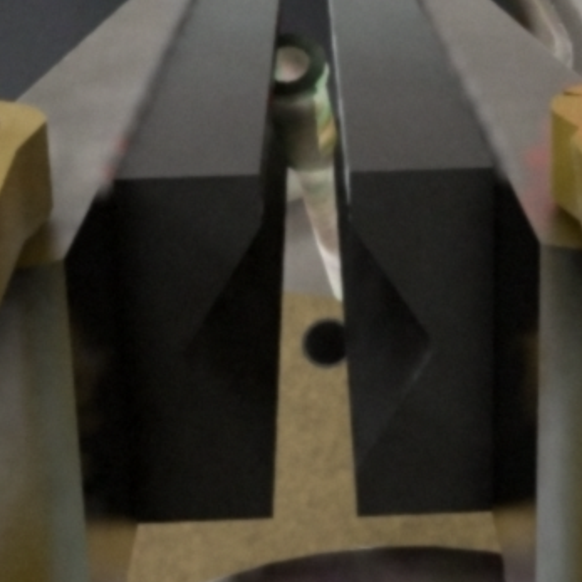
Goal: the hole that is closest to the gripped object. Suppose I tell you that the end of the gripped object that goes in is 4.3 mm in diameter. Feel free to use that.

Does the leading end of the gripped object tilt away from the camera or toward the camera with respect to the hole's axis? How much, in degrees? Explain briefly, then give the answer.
If it were straight, the gripped object would be seen about 24° from end-on
It's seen about 26° from end-on
Its top leans 26 - 24 = 2° away from the camera, so its leading end points toward the camera
=> 2 deg toward
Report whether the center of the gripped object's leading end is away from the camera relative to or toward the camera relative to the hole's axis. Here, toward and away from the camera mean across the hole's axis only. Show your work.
Leading end at (346, 290), hole at (328, 342)
Gap along the axis ≈ 9.4 mm
Pushed straight in, it lands at (354, 319)
Its miss has a component of 14.5 px away from the camera
Scale that way ≈ 7.26 px/mm
Offset = 14.5 / 7.26 = 2.0 mm
=> Away
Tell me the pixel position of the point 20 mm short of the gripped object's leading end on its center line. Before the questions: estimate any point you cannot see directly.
(328, 212)
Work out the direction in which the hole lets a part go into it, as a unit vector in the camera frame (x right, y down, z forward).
[0.11, 0.55, 0.83]
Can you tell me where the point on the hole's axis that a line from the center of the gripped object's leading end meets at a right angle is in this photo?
(318, 315)
